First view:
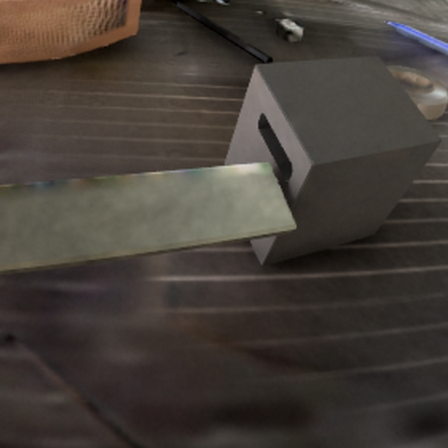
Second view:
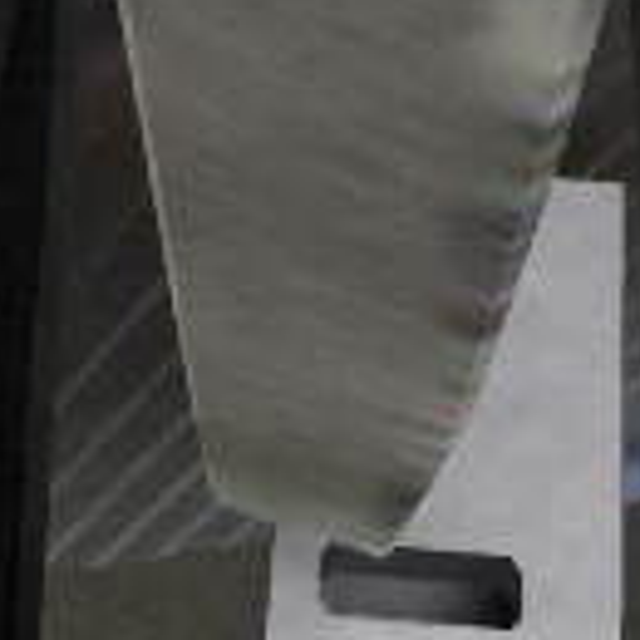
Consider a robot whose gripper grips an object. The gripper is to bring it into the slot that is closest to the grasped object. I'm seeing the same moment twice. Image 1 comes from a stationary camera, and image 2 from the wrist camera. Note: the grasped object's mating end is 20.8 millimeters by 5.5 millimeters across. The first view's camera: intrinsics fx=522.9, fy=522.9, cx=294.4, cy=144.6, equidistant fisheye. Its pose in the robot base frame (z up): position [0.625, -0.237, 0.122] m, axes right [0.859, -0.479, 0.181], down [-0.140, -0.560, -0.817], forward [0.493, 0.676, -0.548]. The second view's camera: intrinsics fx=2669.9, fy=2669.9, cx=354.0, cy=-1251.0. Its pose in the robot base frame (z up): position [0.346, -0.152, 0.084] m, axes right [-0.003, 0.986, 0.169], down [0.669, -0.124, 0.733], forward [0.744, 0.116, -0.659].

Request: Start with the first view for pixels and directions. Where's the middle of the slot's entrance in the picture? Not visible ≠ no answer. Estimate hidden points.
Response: [274, 146]

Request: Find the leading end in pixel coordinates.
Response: [283, 197]

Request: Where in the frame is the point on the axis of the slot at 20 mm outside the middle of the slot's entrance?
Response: [207, 157]

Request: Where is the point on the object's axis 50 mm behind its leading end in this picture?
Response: [101, 223]

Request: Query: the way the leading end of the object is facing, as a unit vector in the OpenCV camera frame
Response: [0.85, -0.09, 0.52]

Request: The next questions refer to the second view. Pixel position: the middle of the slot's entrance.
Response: [420, 585]

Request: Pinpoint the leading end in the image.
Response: [303, 505]

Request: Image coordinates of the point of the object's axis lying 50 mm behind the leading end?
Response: [305, 449]

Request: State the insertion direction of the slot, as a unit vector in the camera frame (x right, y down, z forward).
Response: [0.00, 0.67, 0.74]

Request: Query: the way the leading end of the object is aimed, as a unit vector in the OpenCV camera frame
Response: [-0.02, 0.62, 0.78]

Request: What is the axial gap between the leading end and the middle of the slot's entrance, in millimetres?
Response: 1.4 mm

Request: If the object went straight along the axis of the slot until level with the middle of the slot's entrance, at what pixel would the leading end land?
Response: [303, 507]

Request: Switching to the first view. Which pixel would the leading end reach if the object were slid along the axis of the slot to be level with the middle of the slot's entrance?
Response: [287, 196]

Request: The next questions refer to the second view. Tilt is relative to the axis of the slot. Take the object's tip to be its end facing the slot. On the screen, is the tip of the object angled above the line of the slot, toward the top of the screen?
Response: Yes

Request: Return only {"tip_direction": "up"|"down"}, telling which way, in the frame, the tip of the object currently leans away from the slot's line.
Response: {"tip_direction": "up"}

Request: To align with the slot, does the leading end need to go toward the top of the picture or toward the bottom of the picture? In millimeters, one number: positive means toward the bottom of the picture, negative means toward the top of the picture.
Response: 7.0

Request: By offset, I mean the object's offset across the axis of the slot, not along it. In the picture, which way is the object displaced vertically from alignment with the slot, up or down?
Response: Up

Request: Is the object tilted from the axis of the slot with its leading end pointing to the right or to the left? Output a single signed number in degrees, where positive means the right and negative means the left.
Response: -1

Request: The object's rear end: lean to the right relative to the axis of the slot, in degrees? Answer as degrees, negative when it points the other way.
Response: 1

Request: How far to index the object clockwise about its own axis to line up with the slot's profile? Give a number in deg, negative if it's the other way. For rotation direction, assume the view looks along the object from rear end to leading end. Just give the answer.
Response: -11

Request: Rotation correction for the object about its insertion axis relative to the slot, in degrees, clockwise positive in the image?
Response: -11

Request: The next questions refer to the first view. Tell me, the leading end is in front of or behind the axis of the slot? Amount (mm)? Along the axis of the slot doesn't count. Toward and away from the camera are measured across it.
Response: in front, 2.3 mm
